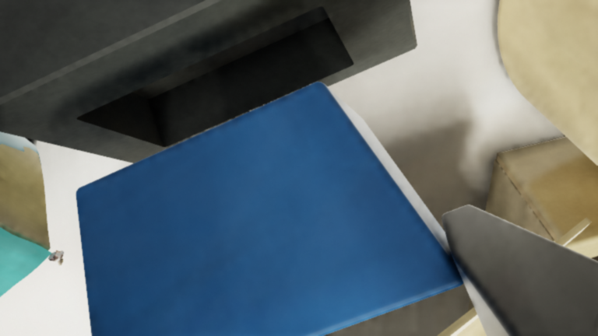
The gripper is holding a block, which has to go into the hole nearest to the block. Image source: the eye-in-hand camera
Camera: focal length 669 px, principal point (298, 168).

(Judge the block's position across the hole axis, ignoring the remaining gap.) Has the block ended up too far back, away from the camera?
No
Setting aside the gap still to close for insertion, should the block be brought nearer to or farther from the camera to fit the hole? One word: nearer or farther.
farther
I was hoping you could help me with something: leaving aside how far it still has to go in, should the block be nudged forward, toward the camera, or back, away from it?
back
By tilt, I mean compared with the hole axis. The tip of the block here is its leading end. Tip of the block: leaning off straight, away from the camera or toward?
Toward
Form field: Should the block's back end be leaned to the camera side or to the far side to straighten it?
The back end should be leaned 1.6° to the camera side.
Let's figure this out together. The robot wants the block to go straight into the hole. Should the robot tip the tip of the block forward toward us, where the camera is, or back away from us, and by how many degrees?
Back away from us, 1.6 degrees.
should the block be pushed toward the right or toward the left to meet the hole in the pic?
toward the right
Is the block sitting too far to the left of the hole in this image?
Yes
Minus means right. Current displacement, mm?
2.6 mm
